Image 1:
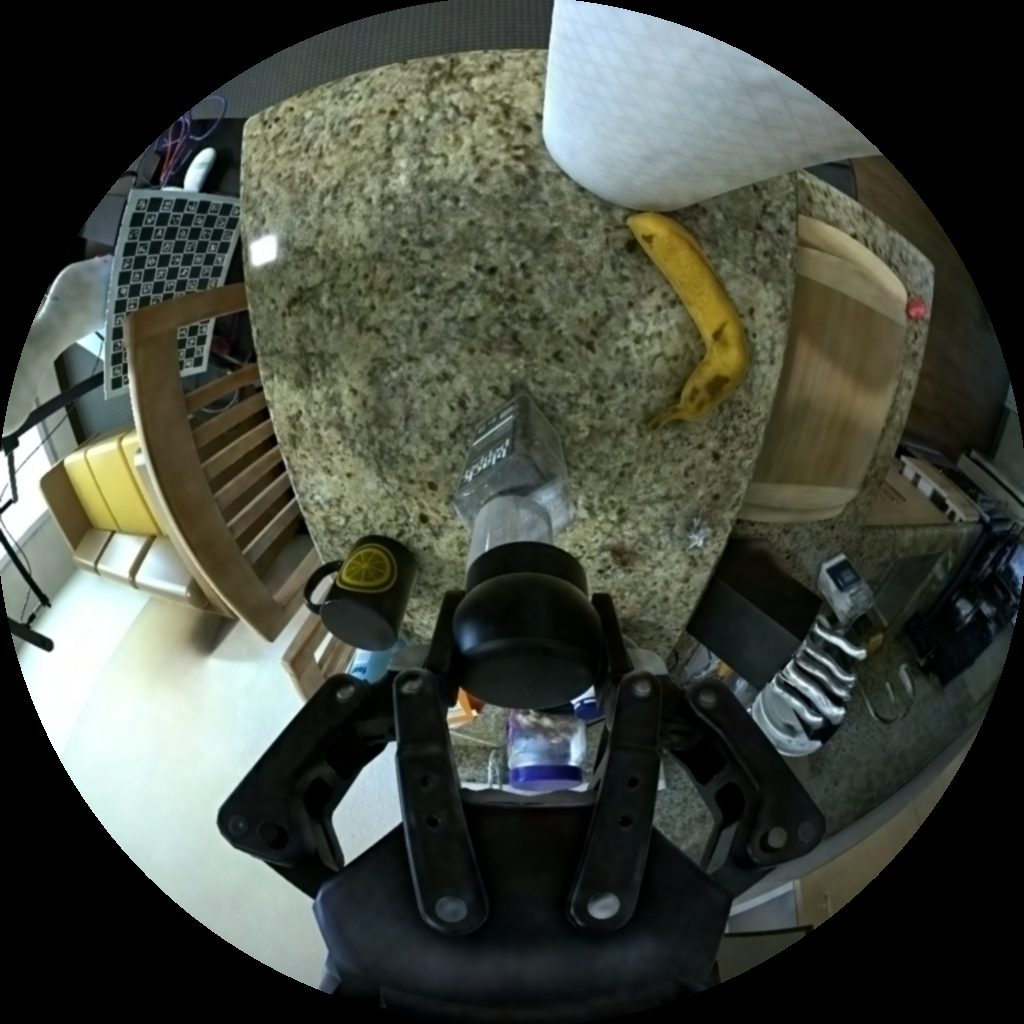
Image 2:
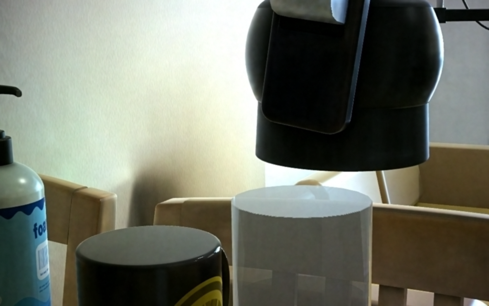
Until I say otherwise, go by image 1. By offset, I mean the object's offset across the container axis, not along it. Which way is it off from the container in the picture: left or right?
Right
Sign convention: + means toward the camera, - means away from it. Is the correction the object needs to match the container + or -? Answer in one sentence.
The correction is -.
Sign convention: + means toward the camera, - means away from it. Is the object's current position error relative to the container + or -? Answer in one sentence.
The error is +.
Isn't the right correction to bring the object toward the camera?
No
